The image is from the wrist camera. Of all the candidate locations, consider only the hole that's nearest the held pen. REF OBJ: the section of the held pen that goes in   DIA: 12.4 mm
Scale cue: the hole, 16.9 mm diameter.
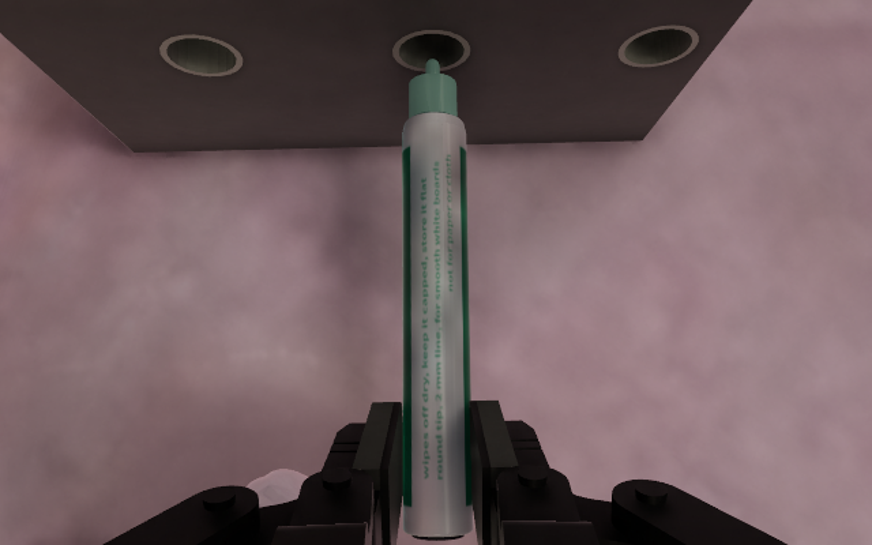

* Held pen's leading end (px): (432,59)
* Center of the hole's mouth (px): (431,52)
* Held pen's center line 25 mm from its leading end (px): (433,148)
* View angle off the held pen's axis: 60°
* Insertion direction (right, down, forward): [-0.03, -0.98, 0.21]
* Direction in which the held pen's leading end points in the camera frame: [-0.01, -0.98, 0.22]
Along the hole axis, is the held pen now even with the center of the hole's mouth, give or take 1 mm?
Yes
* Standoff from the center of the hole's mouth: 0.4 mm
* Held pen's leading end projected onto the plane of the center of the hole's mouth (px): (432,58)
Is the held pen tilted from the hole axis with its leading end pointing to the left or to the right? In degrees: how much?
1° right
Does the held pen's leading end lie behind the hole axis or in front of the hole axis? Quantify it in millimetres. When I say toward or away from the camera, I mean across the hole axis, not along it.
3.1 mm behind
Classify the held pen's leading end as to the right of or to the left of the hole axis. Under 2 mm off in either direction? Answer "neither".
neither
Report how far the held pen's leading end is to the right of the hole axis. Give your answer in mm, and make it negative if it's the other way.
0.2
